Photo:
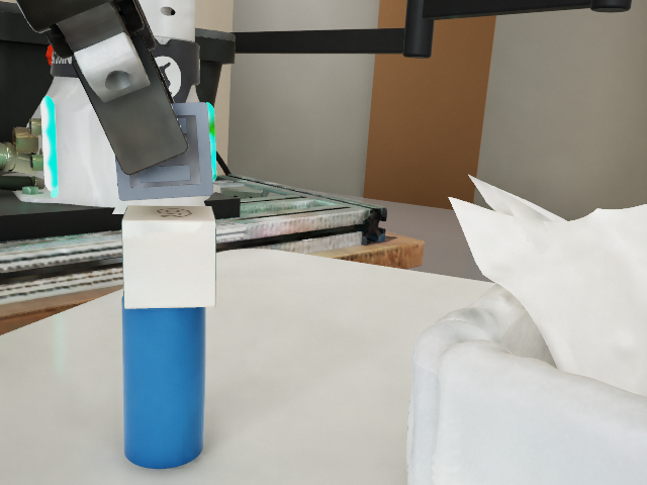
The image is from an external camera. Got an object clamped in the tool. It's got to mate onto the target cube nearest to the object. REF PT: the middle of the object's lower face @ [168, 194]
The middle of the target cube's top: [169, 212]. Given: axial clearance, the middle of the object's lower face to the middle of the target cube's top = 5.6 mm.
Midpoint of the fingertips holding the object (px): [164, 161]
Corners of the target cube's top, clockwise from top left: [127, 203], [212, 205], [216, 221], [120, 219]
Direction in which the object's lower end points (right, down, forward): [0.04, 0.99, 0.17]
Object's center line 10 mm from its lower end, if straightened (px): [168, 165]
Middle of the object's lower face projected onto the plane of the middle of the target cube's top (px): [168, 210]

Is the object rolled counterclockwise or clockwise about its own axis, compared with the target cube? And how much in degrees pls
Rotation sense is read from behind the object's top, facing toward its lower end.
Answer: Clockwise, 1°

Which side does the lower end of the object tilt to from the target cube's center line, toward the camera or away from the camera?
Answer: Toward

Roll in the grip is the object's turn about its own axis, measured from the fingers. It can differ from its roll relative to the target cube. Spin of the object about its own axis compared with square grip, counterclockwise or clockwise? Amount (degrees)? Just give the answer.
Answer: Counterclockwise, 2°
